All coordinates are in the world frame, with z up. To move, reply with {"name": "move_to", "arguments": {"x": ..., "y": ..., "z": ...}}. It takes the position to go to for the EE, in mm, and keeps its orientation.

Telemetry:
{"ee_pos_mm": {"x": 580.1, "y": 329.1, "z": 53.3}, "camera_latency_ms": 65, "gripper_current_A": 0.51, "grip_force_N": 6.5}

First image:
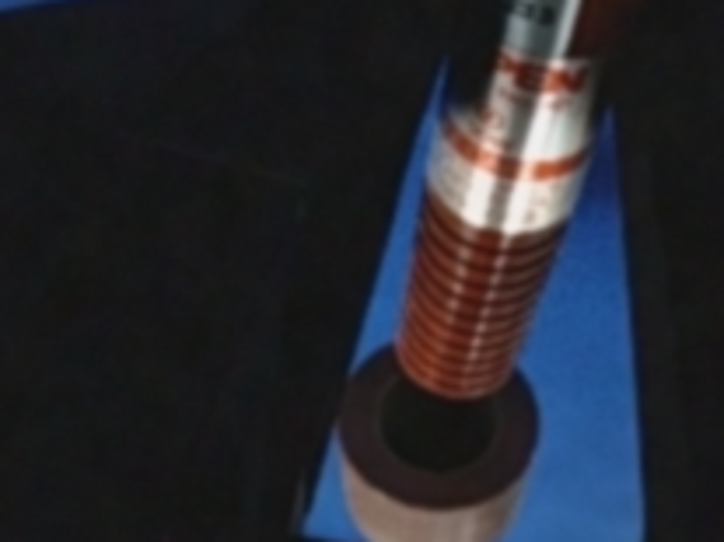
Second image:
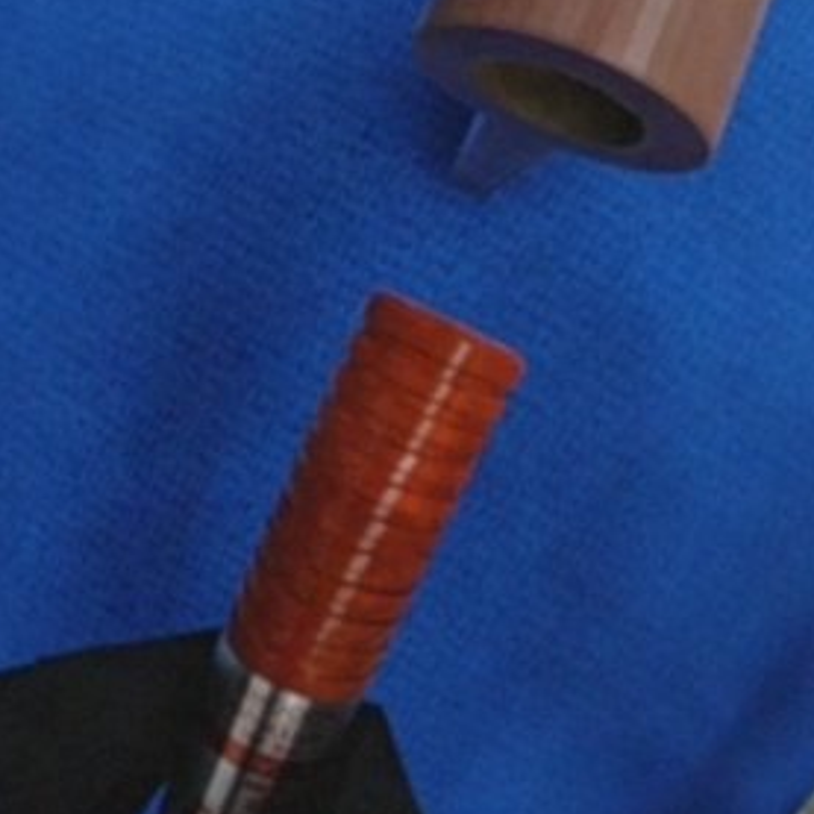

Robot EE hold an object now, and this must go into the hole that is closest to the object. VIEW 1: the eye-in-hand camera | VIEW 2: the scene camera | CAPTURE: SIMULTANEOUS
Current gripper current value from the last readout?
0.51 A

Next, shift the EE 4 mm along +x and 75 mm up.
{"name": "move_to", "arguments": {"x": 584.1, "y": 329.1, "z": 128.3}}
